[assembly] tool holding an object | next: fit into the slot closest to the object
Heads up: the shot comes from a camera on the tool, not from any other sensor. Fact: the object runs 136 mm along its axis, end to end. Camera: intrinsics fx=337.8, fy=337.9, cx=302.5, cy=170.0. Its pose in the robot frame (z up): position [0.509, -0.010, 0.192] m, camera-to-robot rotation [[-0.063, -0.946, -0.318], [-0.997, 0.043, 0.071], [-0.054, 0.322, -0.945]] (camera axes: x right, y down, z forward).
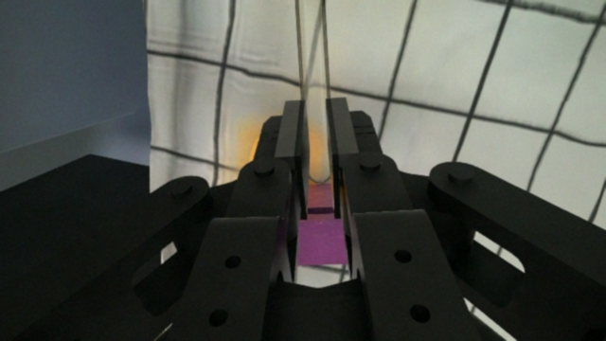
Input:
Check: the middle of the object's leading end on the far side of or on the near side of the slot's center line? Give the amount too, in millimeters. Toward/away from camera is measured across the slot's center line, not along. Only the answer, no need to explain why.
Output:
near side, 5 mm
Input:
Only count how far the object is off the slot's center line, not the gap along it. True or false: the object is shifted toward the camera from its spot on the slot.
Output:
True
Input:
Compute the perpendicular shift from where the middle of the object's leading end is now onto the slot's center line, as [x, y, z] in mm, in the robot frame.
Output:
[0.0, 0.2, -5.2]
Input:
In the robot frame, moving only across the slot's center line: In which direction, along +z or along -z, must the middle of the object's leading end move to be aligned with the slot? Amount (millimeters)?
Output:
-z, 5 mm
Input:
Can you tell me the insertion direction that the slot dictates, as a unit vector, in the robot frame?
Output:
[-1.00, 0.00, 0.00]
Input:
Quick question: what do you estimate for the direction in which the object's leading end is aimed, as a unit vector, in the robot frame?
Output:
[-1.00, 0.00, -0.08]
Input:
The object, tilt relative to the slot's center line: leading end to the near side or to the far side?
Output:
far side
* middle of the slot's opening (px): x=321, y=210
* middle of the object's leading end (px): x=320, y=183
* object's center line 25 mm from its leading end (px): x=316, y=119
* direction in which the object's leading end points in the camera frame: [0.07, 0.92, 0.40]
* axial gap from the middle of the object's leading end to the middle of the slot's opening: 14 mm
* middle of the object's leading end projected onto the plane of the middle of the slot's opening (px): x=322, y=216
